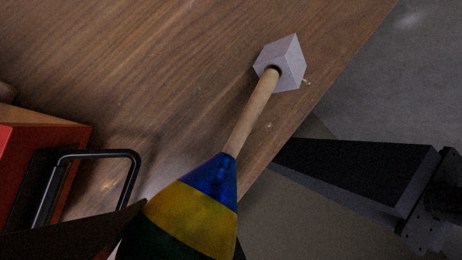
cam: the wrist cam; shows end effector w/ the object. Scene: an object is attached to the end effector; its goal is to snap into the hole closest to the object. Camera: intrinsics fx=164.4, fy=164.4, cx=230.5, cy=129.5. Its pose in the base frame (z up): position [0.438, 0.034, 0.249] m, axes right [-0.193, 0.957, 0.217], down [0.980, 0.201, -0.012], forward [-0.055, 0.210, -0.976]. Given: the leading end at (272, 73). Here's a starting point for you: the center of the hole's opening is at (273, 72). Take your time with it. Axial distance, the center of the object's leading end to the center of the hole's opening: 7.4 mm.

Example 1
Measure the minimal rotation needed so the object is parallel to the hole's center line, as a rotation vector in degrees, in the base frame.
[-1, 0, 2]
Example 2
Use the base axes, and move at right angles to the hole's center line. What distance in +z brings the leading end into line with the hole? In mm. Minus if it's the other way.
-4.1
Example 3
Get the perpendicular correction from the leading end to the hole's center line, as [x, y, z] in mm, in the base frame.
[1.7, 0.4, -4.1]
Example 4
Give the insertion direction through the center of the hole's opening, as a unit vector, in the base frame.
[-0.88, 0.34, -0.34]
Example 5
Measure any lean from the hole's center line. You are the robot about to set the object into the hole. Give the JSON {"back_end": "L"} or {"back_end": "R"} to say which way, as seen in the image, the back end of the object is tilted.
{"back_end": "L"}
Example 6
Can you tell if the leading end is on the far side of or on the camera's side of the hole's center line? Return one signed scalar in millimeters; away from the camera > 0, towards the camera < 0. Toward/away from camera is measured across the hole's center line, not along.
-4.4
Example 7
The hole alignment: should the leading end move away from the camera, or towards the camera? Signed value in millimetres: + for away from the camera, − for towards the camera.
4.4
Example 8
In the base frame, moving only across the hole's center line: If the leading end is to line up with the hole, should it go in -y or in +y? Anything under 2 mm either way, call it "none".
none
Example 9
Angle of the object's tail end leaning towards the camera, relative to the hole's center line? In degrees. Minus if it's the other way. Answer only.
0
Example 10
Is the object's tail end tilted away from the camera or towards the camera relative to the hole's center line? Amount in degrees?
0°
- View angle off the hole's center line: 40°
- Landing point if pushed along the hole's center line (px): (274, 69)
